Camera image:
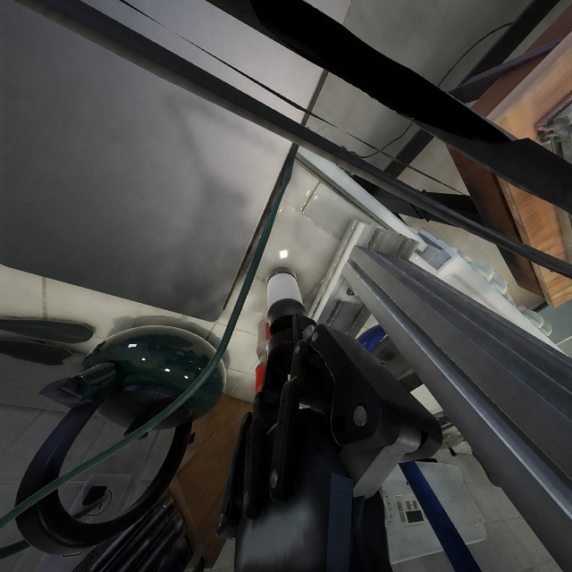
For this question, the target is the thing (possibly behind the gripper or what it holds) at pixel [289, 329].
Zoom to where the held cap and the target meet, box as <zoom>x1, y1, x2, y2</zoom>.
<zoom>240, 270, 340, 370</zoom>
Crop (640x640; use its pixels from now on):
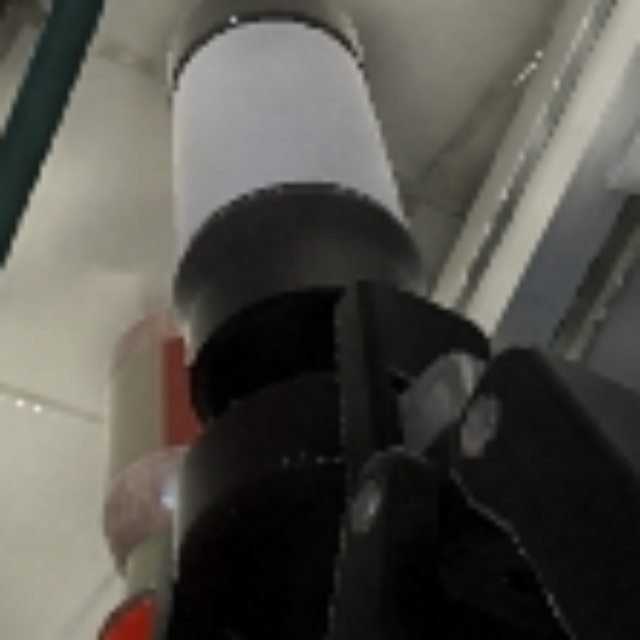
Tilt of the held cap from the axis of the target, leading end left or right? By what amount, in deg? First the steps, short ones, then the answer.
Leading end at [335, 485]
10 mm back along its center line: [344, 544]
If it were straight, that would be at [345, 545]
The difference has a component of 0.4 px left
At about 7.51 px/mm, that's 0.4 / 7.51 = 0.1 mm
Its tail end leans asin(0.1 / 10) = 1° that way, so its leading end points right
So: right, 1°
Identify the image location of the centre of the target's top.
[314, 381]
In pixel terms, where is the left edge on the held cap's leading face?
[176, 511]
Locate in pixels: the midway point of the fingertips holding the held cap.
[314, 426]
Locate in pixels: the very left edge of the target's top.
[189, 403]
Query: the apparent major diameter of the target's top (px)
250 px
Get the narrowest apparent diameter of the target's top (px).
176 px
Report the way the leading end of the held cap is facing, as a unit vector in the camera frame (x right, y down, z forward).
[-0.10, -0.51, 0.85]
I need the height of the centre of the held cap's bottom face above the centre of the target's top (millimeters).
23.7 mm
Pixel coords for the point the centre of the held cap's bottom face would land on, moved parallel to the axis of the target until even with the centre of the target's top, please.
[314, 364]
